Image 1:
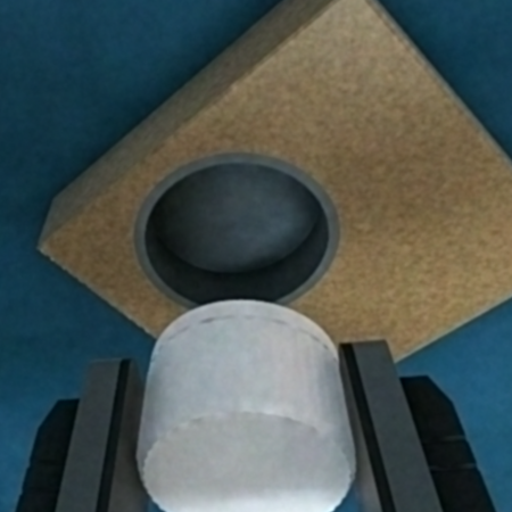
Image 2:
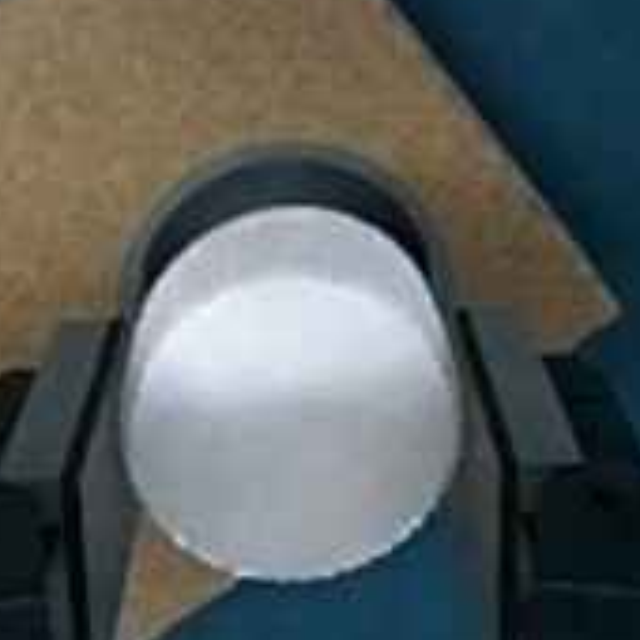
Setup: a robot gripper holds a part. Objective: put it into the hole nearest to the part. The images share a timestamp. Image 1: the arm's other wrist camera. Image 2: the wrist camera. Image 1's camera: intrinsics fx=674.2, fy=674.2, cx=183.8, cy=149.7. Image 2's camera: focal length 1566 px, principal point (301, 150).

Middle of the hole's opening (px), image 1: (236, 241)
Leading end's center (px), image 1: (242, 369)
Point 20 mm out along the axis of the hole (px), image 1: (240, 311)
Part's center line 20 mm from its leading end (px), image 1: (247, 477)
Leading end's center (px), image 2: (288, 351)
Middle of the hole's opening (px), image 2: (285, 303)
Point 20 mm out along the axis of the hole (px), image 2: (285, 365)
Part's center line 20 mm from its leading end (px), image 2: (290, 430)
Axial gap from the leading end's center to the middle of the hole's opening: 28.7 mm
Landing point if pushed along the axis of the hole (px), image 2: (288, 264)
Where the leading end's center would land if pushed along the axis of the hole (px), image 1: (236, 260)

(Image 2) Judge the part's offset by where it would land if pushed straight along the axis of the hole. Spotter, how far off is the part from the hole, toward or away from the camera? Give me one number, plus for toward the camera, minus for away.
+5.1 mm

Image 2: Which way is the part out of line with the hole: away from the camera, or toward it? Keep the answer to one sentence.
It is out of line toward the camera.

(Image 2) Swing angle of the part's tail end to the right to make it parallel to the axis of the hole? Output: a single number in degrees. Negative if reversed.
-1
